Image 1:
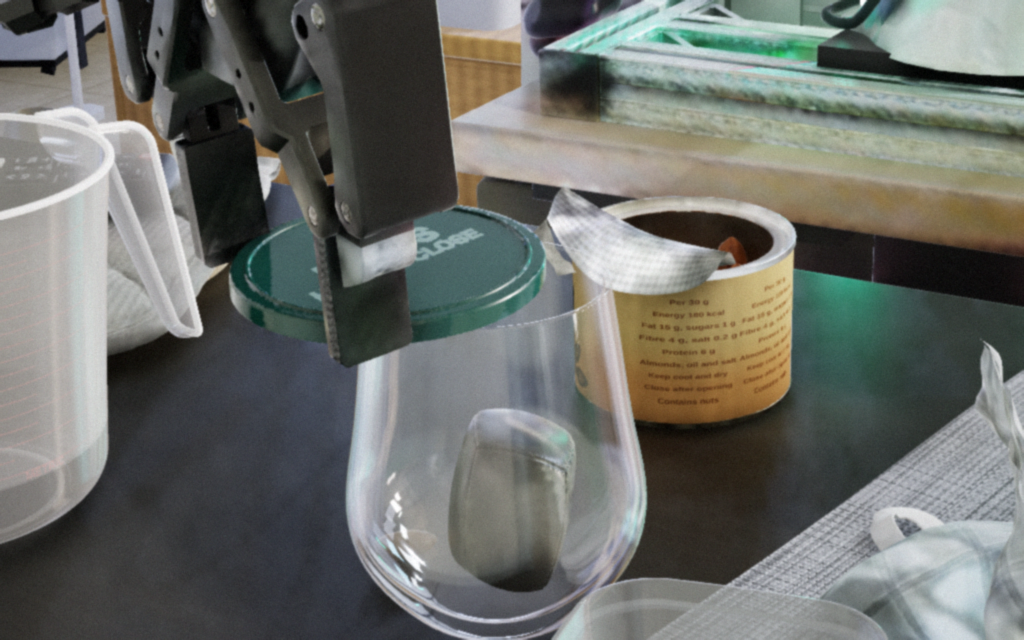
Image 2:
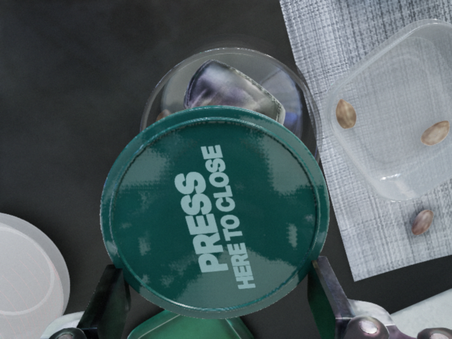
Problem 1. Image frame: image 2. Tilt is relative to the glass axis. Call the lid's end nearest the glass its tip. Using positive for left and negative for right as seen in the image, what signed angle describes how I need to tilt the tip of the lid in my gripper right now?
-2.0°

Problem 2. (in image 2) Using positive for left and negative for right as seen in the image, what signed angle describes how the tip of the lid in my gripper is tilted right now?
2.0°

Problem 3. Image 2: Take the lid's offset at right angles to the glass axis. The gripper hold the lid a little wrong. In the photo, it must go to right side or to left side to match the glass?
Right side

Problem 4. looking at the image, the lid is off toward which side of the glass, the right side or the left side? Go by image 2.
the left side

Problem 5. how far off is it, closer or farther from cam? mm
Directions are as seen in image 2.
farther, 29.0 mm

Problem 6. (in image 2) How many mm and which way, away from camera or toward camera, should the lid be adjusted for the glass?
29.0 mm toward the camera.
